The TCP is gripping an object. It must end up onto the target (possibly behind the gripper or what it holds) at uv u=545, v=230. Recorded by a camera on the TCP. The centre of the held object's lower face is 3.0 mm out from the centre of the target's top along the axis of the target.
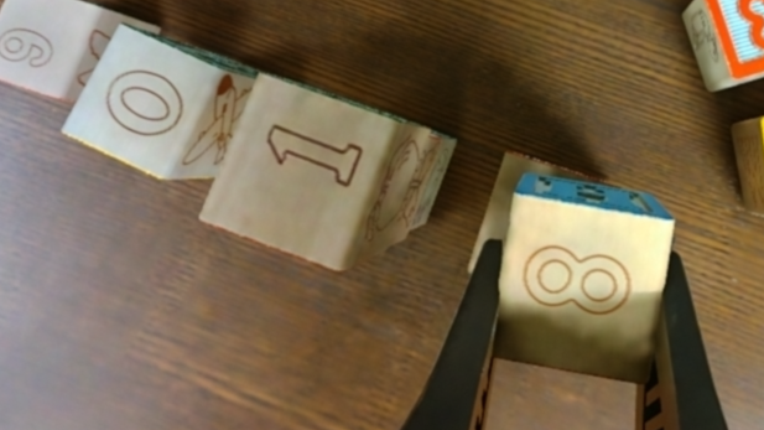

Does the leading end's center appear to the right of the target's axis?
yes

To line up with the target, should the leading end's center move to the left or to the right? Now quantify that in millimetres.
left, 7.5 mm

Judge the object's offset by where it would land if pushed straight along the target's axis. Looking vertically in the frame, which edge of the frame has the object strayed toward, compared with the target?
The bottom edge

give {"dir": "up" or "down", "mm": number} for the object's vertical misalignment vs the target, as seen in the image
{"dir": "down", "mm": 3.5}

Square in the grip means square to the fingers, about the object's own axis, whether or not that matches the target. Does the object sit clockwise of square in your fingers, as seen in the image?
Yes

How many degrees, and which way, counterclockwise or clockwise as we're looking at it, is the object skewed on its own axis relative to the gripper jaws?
5 degrees clockwise

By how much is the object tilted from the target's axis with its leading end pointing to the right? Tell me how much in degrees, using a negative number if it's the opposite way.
+1

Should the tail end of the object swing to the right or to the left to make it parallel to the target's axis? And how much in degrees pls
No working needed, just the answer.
right, 1 degree

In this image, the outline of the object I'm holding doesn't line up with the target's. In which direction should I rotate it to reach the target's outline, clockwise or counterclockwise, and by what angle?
Clockwise, 8°.

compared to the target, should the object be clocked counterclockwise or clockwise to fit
clockwise

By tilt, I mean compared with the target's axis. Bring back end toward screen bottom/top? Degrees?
Toward screen top, 6°
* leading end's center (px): x=577, y=247
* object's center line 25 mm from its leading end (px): x=580, y=280
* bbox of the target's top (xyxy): [465, 149, 623, 314]
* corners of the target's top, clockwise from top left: x=506, y=149, x=623, y=187, x=585, y=314, x=465, y=274
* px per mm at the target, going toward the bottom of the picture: 4.4
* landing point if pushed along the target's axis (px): x=577, y=245
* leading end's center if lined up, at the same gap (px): x=544, y=232
